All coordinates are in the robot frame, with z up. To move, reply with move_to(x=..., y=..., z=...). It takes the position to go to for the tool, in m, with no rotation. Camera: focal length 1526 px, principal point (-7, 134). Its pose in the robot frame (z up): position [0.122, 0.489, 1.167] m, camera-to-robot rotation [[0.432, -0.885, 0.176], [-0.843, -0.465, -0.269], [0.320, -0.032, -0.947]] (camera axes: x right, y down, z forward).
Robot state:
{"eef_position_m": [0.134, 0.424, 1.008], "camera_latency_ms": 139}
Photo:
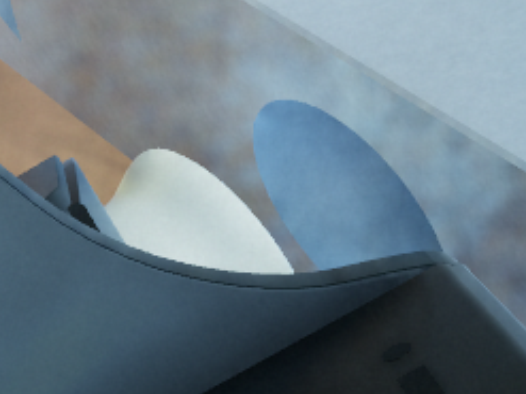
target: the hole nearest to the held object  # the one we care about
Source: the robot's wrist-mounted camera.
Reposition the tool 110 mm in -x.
move_to(x=0.024, y=0.424, z=1.008)
